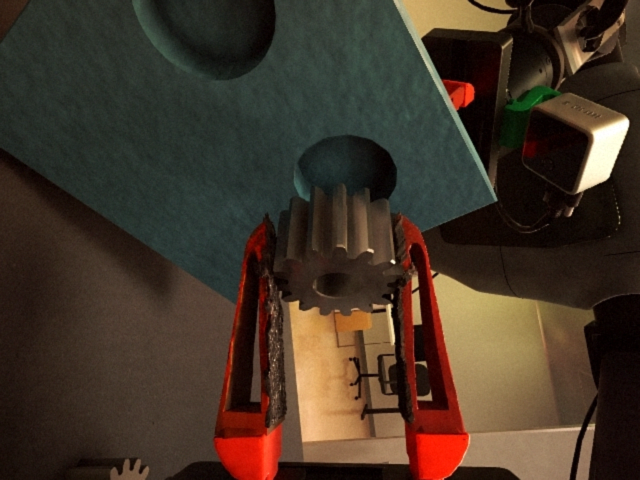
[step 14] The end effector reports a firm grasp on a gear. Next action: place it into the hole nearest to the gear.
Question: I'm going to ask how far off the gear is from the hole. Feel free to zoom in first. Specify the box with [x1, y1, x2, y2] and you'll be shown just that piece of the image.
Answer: [220, 100, 520, 400]
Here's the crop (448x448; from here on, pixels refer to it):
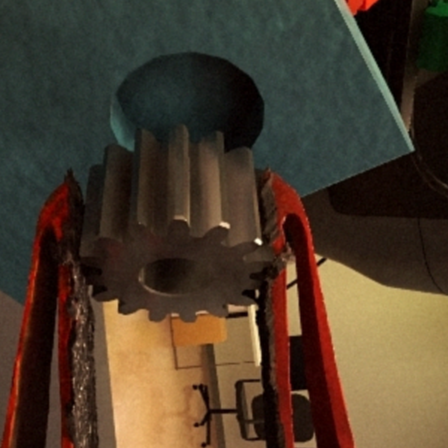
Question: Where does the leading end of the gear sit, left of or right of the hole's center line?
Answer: Left
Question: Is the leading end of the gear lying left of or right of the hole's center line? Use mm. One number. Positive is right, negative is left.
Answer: -2.6
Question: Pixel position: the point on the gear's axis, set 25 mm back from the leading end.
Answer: (175, 277)
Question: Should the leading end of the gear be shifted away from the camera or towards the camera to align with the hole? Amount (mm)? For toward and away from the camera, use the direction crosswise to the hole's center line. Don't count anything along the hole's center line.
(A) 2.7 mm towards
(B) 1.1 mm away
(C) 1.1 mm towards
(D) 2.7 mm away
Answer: D
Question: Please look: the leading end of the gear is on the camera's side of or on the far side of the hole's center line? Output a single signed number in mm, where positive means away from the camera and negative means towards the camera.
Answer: -2.7
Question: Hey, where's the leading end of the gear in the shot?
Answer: (175, 188)
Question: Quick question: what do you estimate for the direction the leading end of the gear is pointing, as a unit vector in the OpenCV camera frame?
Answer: [0.03, -0.78, 0.62]
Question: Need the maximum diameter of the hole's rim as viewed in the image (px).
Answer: 155 px
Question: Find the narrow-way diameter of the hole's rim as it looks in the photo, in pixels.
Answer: 124 px
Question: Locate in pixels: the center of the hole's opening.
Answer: (186, 120)
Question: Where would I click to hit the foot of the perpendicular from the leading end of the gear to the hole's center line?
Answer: (186, 196)
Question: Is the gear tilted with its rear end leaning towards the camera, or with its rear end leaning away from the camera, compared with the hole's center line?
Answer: Away
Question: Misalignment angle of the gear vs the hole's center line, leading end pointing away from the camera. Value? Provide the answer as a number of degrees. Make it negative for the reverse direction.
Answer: -5
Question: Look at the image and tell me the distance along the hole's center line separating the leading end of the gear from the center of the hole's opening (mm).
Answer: 29.8 mm
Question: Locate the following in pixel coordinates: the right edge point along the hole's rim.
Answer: (264, 120)
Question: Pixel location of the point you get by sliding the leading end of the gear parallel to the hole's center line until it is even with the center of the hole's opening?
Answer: (177, 112)
